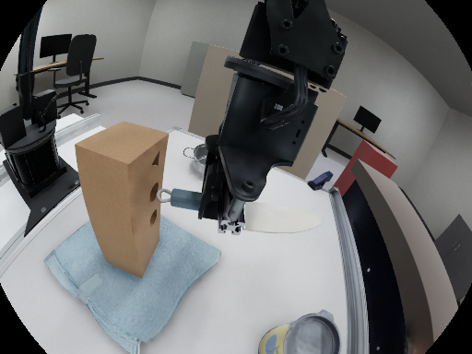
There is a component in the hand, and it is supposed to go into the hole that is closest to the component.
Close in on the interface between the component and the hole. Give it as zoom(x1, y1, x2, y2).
zoom(120, 150, 220, 250)
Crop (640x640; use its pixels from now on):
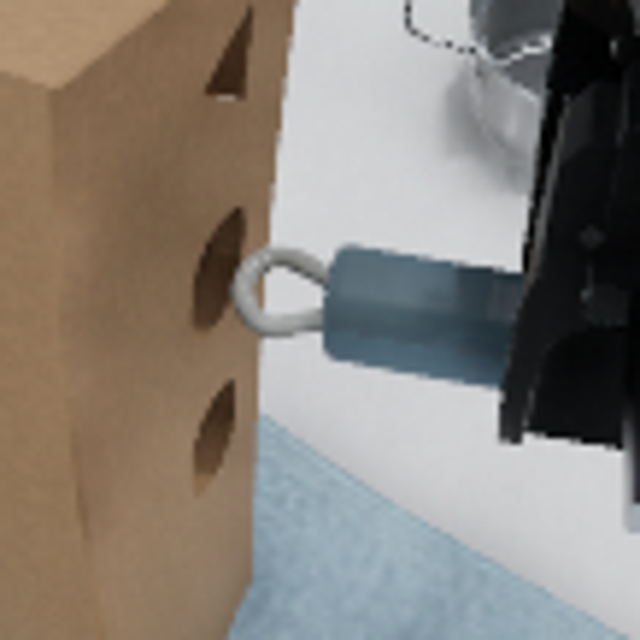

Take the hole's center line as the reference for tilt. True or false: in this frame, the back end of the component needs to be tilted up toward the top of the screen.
False

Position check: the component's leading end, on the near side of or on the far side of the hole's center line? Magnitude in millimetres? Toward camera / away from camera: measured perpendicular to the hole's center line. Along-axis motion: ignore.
Can't tell exactly from this view: somewhere between 4.0 mm to the near side and 7.0 mm to the far side. I'd look again from closer, or from another side.

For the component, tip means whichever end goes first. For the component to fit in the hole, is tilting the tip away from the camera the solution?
Yes

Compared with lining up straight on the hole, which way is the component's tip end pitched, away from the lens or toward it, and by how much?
Toward the lens, 4.9°
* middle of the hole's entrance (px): [218, 274]
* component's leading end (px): [232, 281]
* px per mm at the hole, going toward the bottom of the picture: 8.1
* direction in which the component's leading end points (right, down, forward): [-0.96, -0.18, -0.21]
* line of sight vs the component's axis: 77.8 degrees
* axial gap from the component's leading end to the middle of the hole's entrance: 2.1 mm
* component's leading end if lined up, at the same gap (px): [233, 280]
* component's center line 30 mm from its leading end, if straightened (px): [458, 357]
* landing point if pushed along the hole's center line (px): [218, 276]
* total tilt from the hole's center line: 9.1 degrees
